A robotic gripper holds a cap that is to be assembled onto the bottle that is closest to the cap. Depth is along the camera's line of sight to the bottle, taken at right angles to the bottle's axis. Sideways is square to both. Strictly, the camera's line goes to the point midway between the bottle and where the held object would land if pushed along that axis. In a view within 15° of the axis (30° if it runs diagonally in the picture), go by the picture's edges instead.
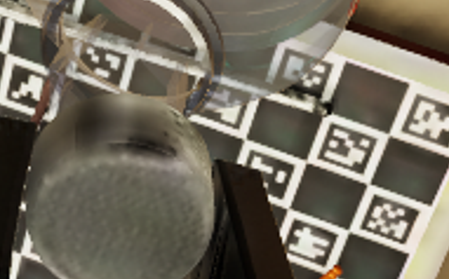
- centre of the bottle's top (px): x=112, y=99
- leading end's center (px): x=120, y=173
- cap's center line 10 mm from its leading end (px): x=120, y=216
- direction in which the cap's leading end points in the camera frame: [0.01, -0.47, 0.88]
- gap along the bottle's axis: 17.9 mm
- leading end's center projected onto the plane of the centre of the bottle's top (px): x=151, y=104
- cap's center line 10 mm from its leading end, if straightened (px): x=100, y=216

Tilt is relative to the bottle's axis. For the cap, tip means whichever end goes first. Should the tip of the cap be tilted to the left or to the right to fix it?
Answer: The tip should be tilted to the right.

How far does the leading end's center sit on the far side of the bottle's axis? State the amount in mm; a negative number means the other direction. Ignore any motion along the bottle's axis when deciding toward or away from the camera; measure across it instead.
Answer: -2.4

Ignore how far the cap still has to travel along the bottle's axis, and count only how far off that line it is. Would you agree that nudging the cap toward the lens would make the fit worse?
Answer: Yes

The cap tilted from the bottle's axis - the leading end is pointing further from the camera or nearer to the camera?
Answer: further

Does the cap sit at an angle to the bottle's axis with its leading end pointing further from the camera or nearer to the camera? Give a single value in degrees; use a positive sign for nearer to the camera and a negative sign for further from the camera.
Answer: -7
